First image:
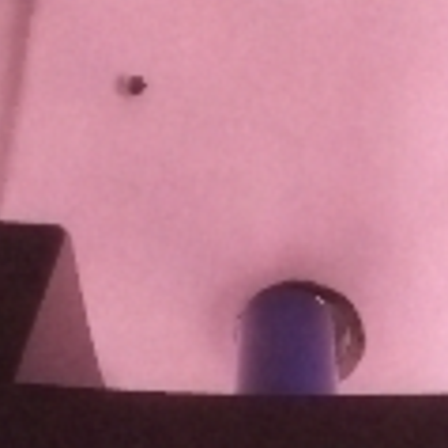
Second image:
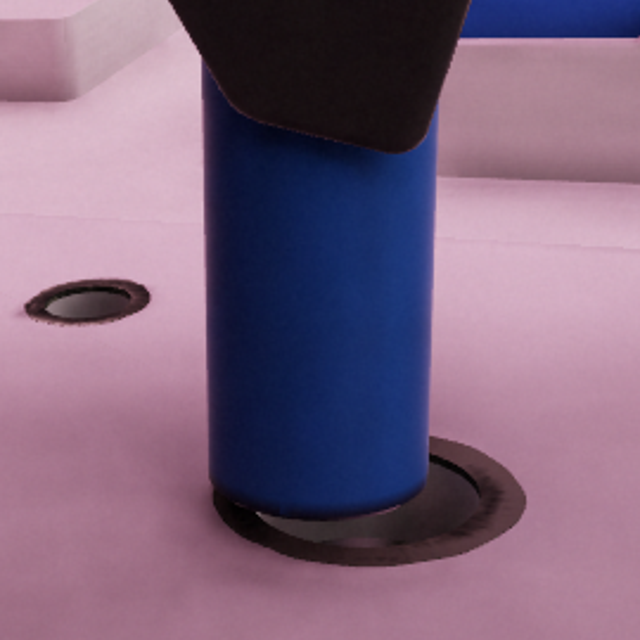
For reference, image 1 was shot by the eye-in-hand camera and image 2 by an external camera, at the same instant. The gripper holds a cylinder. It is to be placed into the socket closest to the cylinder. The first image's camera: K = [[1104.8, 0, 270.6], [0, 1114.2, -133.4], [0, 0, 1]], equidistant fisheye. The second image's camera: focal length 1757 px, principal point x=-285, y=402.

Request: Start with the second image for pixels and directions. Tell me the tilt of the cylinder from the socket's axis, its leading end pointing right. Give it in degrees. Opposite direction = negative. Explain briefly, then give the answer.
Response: Leading end at x=315, y=479
20 mm back along its center line: x=317, y=229
If it were straight, that would be at x=308, y=235
The difference has a component of 8.9 px right
At about 14.51 px/mm, that's 8.9 / 14.51 = 0.6 mm
Its back end leans asin(0.6 / 20) = 2° that way, so its leading end points left
Final answer: -2
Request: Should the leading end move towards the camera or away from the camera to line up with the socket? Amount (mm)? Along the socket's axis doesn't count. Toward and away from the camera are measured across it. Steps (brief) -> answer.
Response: The second image: leading end at x=315, y=479, socket at x=362, y=493
The first image: leading end at x=285, y=327, socket at x=300, y=337
Let g be the gap along the axis, d the offset away from the second image's camera, and s the offset to the right in the second image
s ≈ -3.4 mm
In the second image it looks 1.0 mm out along the axis: 0.88 g + 0.47 d + 0.01 s = 1.0
In the first image it looks -2.7 mm across the axis (right is positive): 0.98 d + 0.2 s = -2.7
Solving: g = 2.3 mm, d = -2.1 mm
Final answer: away, 2.1 mm
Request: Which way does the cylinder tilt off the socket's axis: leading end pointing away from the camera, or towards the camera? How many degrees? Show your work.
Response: If it were straight, the cylinder would be seen about 62° from end-on
It's seen about 66° from end-on
Its back end leans 66 - 62 = 4° away from the camera, so its leading end points towards the camera
Final answer: towards, 4°
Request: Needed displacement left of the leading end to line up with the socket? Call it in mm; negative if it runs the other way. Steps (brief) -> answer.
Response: Leading end at x=315, y=479, socket at x=362, y=493
Gap along the axis ≈ 2.3 mm
Pushed straight in, it lands at x=316, y=506
Its miss has a component of 45.9 px left
Scale that way ≈ 13.63 px/mm
Offset = 45.9 / 13.63 = 3.4 mm
Final answer: -3.4
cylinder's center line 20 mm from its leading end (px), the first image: x=285, y=389
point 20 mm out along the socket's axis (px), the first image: x=293, y=396
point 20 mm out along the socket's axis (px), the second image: x=357, y=253
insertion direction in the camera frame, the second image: [0.16, 0.90, 0.40]
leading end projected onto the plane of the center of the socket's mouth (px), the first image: x=286, y=321
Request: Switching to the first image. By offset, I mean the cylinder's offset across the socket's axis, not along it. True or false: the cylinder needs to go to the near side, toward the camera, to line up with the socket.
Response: False
